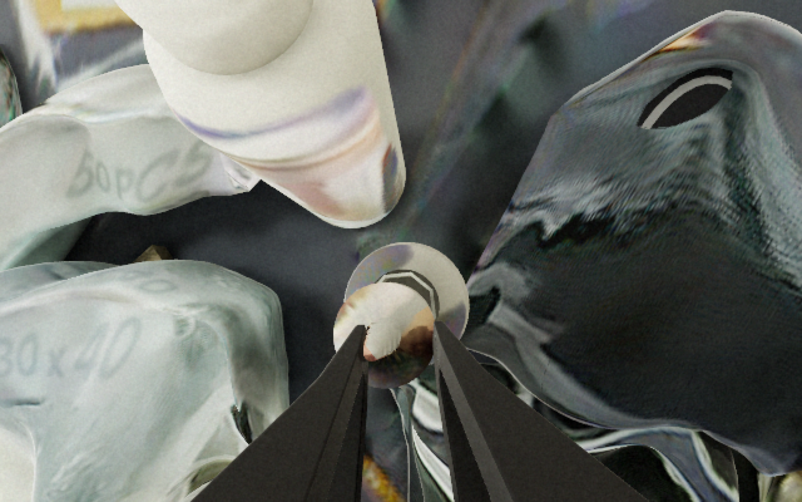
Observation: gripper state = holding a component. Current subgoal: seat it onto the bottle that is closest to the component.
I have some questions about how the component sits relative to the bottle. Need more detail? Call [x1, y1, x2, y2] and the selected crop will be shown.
[290, 270, 470, 450]
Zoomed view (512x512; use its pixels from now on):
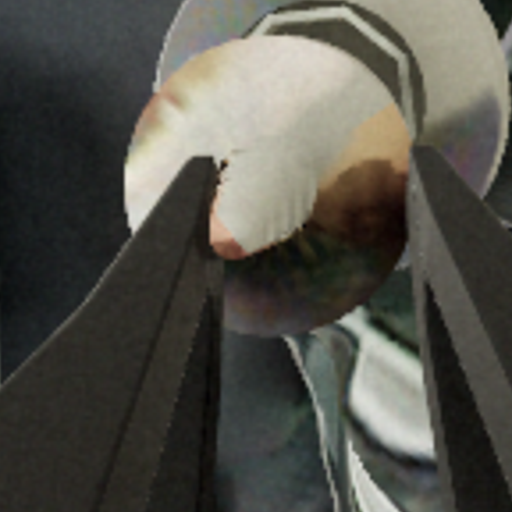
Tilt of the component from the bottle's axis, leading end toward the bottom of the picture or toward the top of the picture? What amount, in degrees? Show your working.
Leading end at (280, 168)
30 mm back along its center line: (249, 211)
If it were straight, that would be at (247, 203)
The difference has a component of 8.4 px toward the bottom of the picture
At about 9.58 px/mm, that's 8.4 / 9.58 = 0.9 mm
Its rear end leans asin(0.9 / 30) = 2° that way, so its leading end points toward the top of the picture
Answer: Up, 2°
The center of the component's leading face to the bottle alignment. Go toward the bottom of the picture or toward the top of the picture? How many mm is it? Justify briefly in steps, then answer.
Leading end at (280, 168), bottle at (316, 105)
Gap along the axis ≈ 12.3 mm
Pushed straight on, it lands at (290, 158)
Its miss has a component of 52.8 px toward the bottom of the picture
Scale that way ≈ 6.63 px/mm
Offset = 52.8 / 6.63 = 8.0 mm
Answer: Up, 8.0 mm
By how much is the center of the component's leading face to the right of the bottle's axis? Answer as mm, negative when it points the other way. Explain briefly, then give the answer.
Leading end at (280, 168), bottle at (316, 105)
Gap along the axis ≈ 12.3 mm
Pushed straight on, it lands at (290, 158)
Its miss has a component of 25.6 px to the left
Scale that way ≈ 6.49 px/mm
Offset = 25.6 / 6.49 = 3.9 mm
Answer: -3.9
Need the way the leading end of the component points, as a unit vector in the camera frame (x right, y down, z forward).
[0.07, 0.09, 0.99]
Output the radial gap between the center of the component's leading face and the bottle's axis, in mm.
8.9 mm
